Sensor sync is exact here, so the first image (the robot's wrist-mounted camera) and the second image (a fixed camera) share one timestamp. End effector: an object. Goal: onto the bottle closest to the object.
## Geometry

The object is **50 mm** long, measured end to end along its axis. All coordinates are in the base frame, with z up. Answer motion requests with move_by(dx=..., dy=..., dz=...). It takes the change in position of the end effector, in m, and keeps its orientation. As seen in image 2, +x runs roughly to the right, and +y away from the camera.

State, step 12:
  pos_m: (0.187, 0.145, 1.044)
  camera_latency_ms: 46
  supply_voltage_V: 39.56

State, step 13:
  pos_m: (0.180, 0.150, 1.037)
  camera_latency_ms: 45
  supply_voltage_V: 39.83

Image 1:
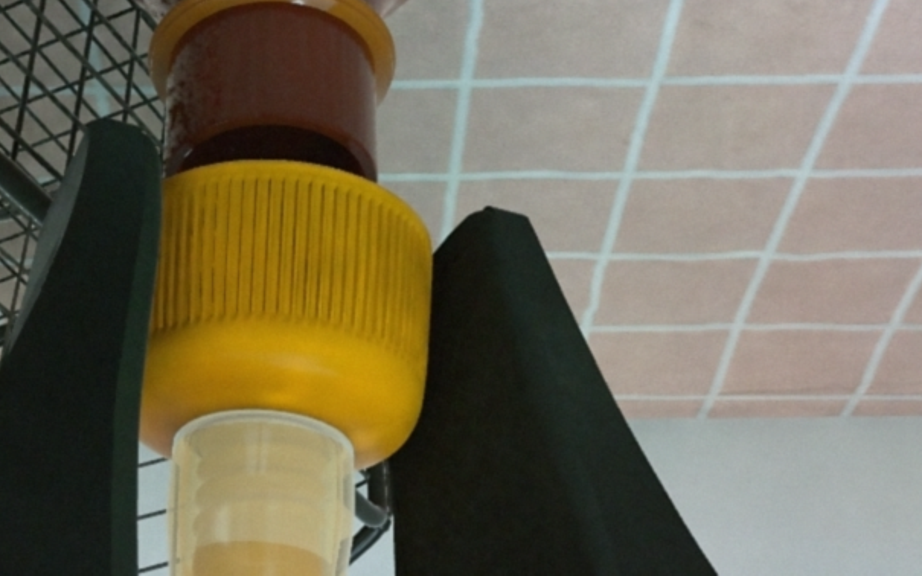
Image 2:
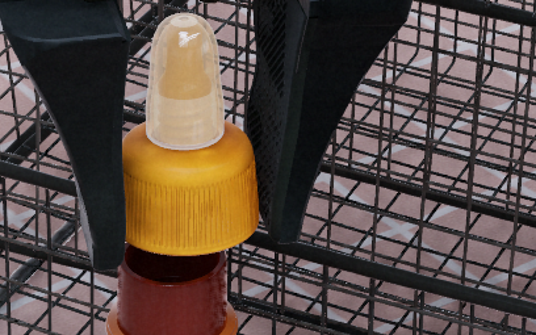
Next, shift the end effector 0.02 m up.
move_by(dx=0.000, dy=0.000, dz=0.020)

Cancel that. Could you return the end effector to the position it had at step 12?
move_by(dx=0.007, dy=-0.005, dz=0.007)
